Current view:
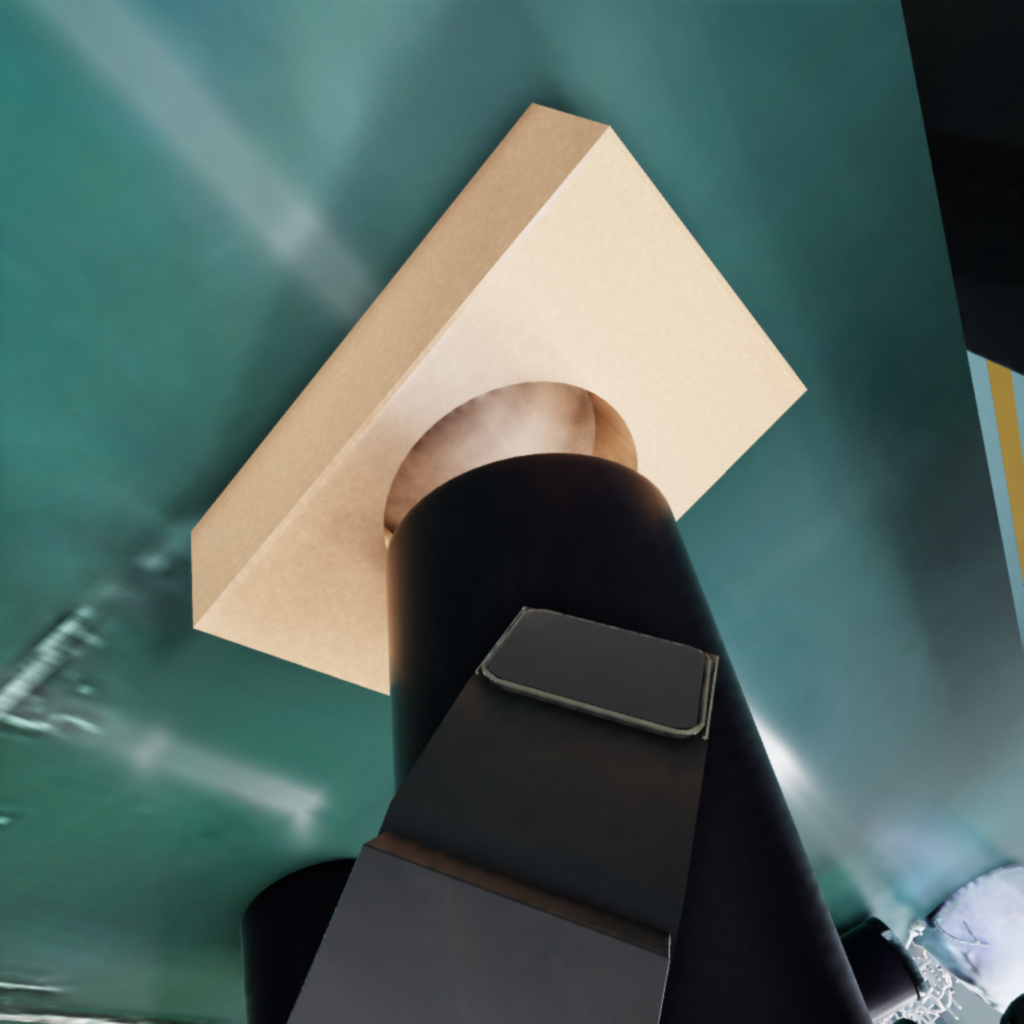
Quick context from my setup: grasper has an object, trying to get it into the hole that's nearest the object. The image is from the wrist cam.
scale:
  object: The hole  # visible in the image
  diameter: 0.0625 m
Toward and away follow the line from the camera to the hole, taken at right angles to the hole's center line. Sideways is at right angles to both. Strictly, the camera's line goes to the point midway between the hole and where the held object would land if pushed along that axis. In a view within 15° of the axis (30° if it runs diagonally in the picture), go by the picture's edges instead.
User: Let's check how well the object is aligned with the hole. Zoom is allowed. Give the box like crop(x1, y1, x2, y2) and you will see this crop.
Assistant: crop(200, 130, 800, 730)
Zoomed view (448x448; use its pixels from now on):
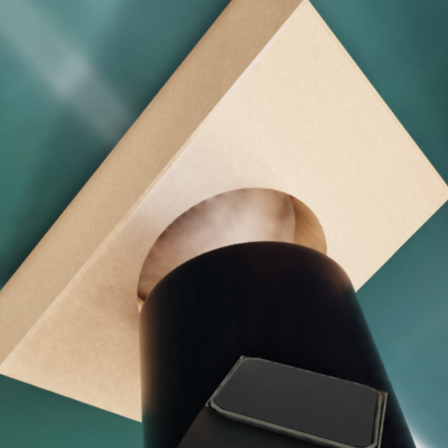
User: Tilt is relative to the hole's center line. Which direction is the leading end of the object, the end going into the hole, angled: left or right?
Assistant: right
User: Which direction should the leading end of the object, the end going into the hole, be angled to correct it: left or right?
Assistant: left
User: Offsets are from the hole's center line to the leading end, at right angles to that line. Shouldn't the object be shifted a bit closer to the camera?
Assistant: No
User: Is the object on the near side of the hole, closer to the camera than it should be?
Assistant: Yes
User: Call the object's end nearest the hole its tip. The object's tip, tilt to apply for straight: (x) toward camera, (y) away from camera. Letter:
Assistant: y
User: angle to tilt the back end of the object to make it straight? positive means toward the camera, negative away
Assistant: +6.7°
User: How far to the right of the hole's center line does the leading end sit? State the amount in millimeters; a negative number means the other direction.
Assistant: -3
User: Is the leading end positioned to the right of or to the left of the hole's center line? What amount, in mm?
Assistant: left, 3 mm
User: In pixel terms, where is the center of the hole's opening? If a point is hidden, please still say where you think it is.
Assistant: (237, 281)
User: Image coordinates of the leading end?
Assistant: (247, 317)
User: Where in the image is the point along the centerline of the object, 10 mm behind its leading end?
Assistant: (253, 346)
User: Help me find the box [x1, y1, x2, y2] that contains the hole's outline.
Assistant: [137, 188, 326, 359]
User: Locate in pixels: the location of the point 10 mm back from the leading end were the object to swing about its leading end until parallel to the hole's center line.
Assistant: (261, 339)
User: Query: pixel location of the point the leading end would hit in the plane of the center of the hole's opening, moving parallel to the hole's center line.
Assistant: (226, 283)
